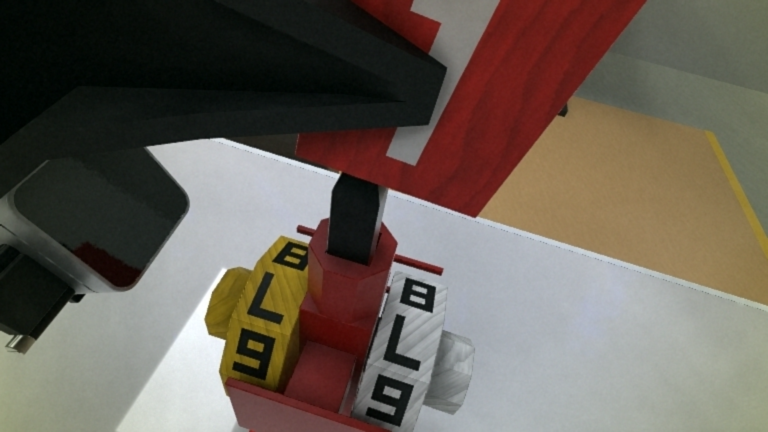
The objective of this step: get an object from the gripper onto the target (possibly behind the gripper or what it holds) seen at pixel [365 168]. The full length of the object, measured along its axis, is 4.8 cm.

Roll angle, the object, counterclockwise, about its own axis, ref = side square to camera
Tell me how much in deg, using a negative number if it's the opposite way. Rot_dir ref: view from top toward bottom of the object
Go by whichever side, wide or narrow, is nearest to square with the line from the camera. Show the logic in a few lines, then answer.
Across its bottom, its midline runs from x=308, y=127 to x=476, y=188
Square to the camera, that would run from x=311, y=121 to x=475, y=195
So it's rolled about 7° counterclockwise
So: 7
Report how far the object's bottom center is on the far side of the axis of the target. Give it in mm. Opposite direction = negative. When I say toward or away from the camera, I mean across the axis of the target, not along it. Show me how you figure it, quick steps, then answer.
Bottom at x=394, y=158, target at x=365, y=168
Gap along the axis ≈ 6.3 mm
Pushed straight on, it lands at x=390, y=179
Its miss has a component of 6.8 px towards the camera
Scale that way ≈ 2.78 px/mm
Offset = 6.8 / 2.78 = 2.4 mm
So: -2.4
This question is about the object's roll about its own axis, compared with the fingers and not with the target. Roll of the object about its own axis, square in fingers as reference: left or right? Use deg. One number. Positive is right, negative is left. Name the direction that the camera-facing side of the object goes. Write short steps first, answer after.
Across its bottom, its midline runs from x=308, y=127 to x=476, y=188
Square in the fingers, that would run from x=308, y=126 to x=476, y=190
So it's rolled about 2° right
So: 2
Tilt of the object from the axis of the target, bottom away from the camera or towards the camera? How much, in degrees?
4 deg away
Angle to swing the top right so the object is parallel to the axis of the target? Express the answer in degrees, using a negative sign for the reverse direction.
-9
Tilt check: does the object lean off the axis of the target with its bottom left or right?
left
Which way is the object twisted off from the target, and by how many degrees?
Counterclockwise, 10°
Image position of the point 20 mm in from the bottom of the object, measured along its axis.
x=427, y=84
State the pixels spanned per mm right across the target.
4.2
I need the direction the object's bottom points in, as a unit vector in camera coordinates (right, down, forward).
[-0.29, 0.59, 0.76]
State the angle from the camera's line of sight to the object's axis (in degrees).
49
